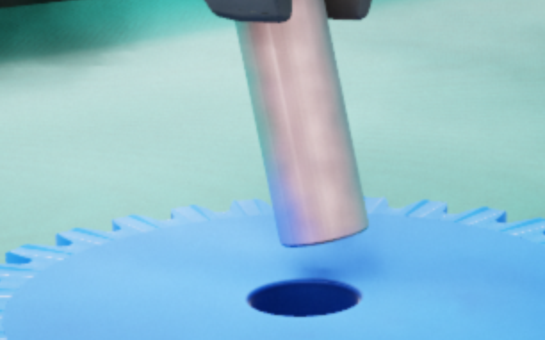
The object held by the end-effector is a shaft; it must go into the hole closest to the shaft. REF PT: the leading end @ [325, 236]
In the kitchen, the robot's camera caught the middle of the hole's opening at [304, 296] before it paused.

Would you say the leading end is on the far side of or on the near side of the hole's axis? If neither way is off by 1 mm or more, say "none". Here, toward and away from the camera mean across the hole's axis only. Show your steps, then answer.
Leading end at [325, 236], hole at [304, 296]
Gap along the axis ≈ 5.7 mm
Pushed straight in, it lands at [326, 277]
Its miss has a component of 18.6 px to the far side
Scale that way ≈ 2.48 px/mm
Offset = 18.6 / 2.48 = 7.5 mm
=> far side
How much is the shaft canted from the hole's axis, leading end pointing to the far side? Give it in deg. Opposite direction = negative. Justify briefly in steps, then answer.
If it were straight, the shaft would be seen about 73° from end-on
It's seen about 81° from end-on
Its upper end leans 81 - 73 = 8° to the far side, so its leading end points to the near side
=> -8
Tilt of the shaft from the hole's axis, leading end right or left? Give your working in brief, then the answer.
Leading end at [325, 236]
20 mm back along its center line: [295, 88]
If it were straight, that would be at [321, 88]
The difference has a component of 26.3 px left
At about 7.62 px/mm, that's 26.3 / 7.62 = 3.5 mm
Its upper end leans asin(3.5 / 20) = 10° that way, so its leading end points right
=> right
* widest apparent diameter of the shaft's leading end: 91 px
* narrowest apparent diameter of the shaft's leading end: 15 px
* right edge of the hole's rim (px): [358, 295]
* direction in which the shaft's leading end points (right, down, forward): [0.20, 0.98, 0.03]
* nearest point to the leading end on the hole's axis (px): [303, 254]
